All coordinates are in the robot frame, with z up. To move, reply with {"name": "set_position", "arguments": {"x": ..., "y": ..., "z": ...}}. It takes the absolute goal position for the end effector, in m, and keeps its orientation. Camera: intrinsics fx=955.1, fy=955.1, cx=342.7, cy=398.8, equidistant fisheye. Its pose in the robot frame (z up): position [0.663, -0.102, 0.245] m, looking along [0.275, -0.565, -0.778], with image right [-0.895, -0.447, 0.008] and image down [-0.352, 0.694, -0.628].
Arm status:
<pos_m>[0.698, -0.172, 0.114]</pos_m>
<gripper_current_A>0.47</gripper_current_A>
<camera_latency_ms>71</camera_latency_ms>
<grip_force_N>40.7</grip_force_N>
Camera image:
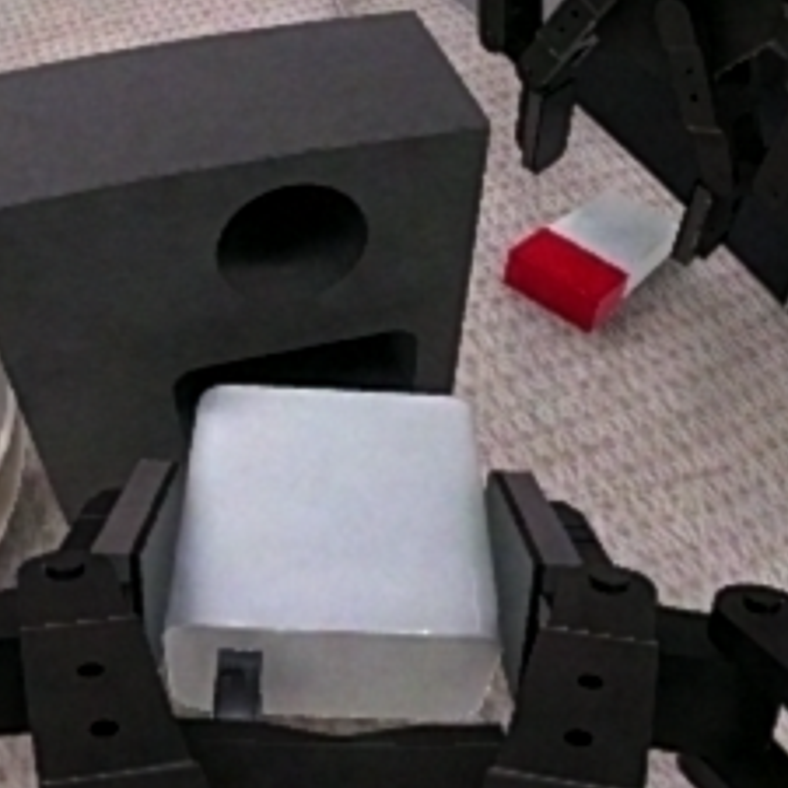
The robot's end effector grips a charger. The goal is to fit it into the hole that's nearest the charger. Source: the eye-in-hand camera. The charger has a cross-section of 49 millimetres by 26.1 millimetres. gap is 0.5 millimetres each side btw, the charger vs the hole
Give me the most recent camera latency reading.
71 ms
